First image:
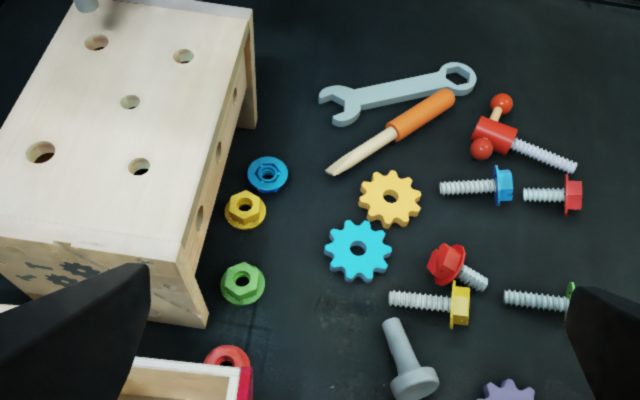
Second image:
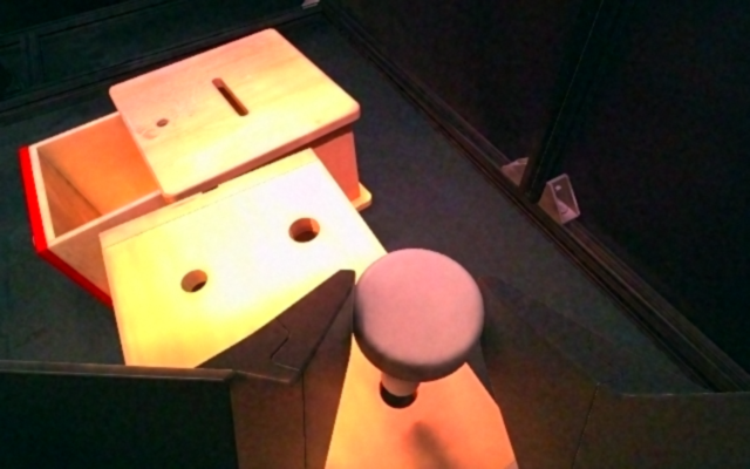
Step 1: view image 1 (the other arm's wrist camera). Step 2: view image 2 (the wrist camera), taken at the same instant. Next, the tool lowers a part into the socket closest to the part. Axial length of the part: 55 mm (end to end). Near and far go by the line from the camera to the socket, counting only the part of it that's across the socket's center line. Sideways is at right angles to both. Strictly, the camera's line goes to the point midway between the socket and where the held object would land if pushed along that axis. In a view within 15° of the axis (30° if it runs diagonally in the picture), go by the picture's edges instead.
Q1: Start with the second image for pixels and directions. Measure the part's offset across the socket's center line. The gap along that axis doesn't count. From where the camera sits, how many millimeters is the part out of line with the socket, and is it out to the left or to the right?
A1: 0.8 mm, to the right
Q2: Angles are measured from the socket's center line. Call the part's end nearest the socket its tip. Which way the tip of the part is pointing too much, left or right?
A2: It points too much to the left.
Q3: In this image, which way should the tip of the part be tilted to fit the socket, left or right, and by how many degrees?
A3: Right, 4.4 degrees
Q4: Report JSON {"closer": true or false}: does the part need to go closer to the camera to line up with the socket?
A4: {"closer": false}
